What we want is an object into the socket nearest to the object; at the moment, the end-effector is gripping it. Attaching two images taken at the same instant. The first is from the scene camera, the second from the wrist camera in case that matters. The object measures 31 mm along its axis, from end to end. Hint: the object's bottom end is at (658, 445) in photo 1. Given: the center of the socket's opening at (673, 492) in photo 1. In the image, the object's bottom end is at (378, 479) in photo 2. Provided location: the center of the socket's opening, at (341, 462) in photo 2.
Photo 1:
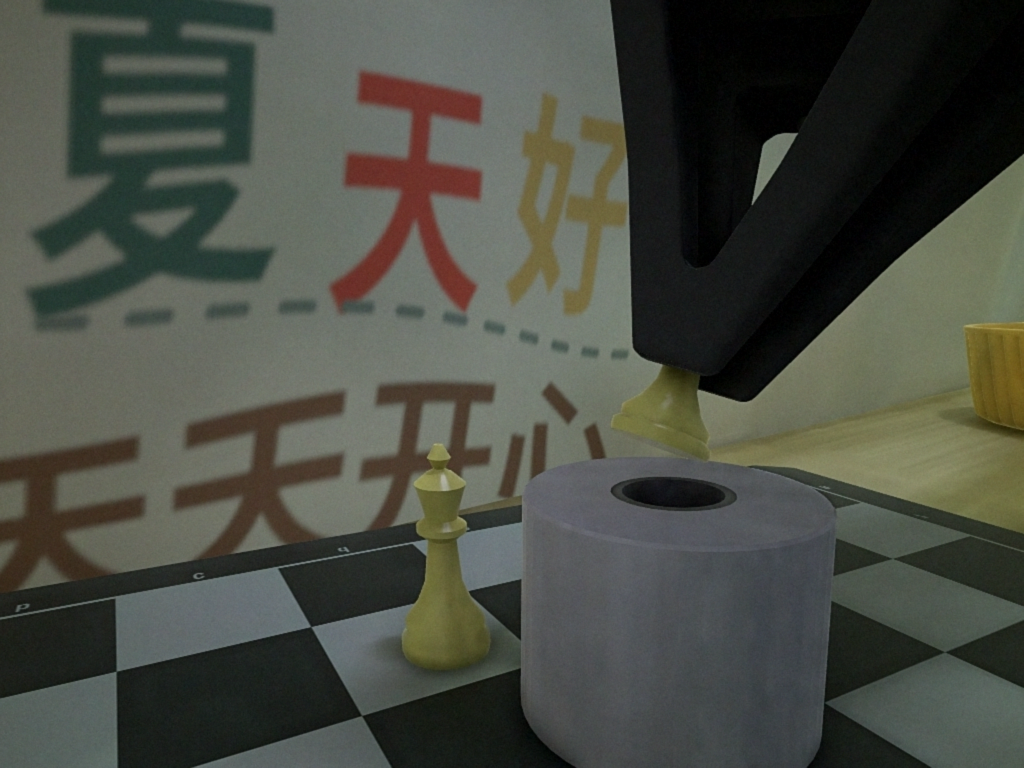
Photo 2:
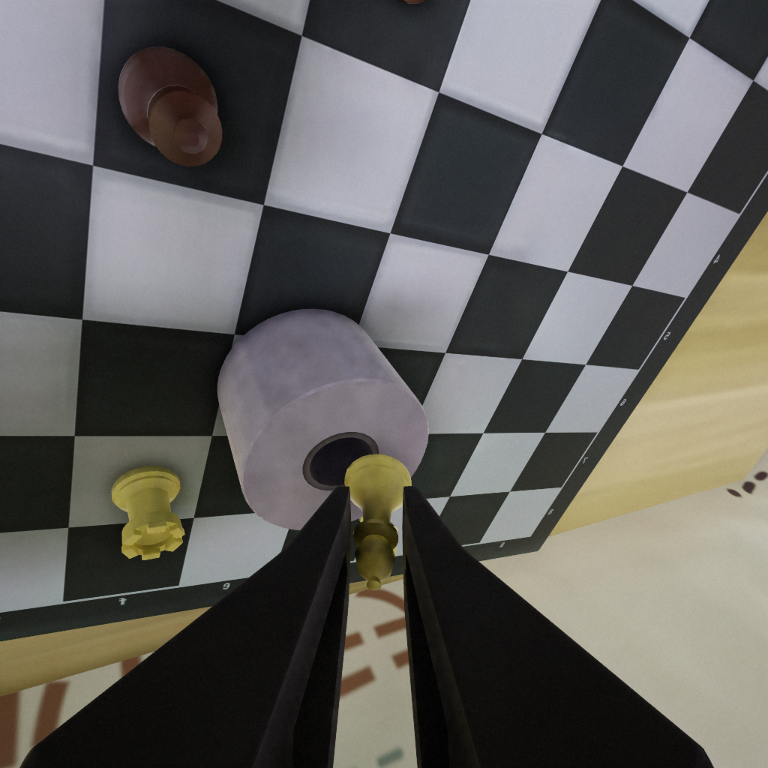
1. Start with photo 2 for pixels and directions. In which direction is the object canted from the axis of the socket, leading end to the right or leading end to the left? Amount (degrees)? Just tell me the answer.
right, 19°

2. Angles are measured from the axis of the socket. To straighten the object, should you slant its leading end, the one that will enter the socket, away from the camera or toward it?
toward

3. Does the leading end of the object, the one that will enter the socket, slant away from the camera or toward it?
away

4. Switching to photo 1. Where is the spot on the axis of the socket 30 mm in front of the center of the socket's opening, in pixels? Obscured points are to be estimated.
(679, 317)

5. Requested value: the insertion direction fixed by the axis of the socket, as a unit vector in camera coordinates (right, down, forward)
[-0.01, 0.99, 0.14]

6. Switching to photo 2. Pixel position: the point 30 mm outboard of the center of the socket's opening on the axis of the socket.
(387, 553)

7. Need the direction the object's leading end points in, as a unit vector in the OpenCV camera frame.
[-0.01, -0.50, 0.87]

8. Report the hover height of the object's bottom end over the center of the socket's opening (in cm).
0.9 cm

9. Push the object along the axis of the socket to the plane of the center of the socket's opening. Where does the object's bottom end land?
(364, 454)

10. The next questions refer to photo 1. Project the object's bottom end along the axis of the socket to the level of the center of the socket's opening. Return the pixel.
(656, 501)
